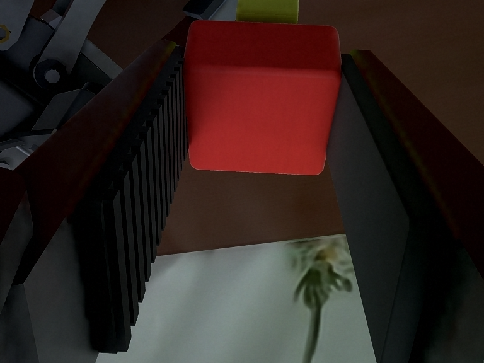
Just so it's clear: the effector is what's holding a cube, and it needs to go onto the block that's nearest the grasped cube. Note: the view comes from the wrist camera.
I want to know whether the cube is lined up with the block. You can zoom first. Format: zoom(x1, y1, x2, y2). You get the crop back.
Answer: zoom(180, 0, 430, 250)
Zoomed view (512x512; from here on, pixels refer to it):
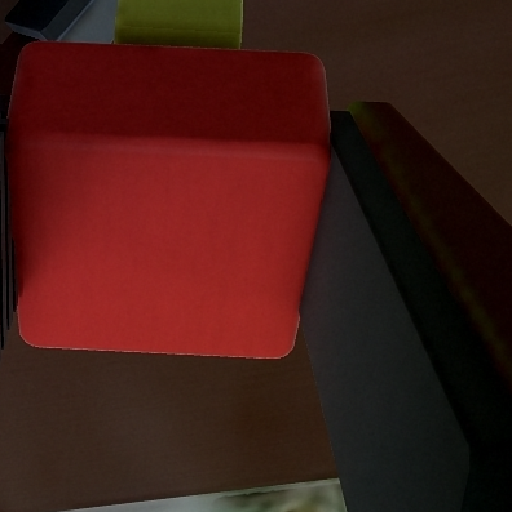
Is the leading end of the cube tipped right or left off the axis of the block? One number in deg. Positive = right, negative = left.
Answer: -1
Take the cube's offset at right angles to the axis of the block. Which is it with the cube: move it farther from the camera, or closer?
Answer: Move it farther from the camera, 2.5 mm.
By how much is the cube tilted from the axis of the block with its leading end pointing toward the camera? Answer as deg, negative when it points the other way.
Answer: 1
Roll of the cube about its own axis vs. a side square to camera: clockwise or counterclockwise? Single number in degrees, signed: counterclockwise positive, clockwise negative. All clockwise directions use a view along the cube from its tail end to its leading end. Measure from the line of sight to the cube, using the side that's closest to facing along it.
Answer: -1
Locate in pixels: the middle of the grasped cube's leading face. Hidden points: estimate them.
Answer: (165, 159)
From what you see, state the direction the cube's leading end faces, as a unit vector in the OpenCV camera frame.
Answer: [0.05, -0.79, 0.62]
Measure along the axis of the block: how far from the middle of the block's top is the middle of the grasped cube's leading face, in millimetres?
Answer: 6.7 mm
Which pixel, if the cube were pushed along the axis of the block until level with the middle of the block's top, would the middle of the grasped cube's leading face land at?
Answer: (168, 120)
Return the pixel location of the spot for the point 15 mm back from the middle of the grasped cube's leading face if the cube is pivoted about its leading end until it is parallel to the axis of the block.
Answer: (157, 260)
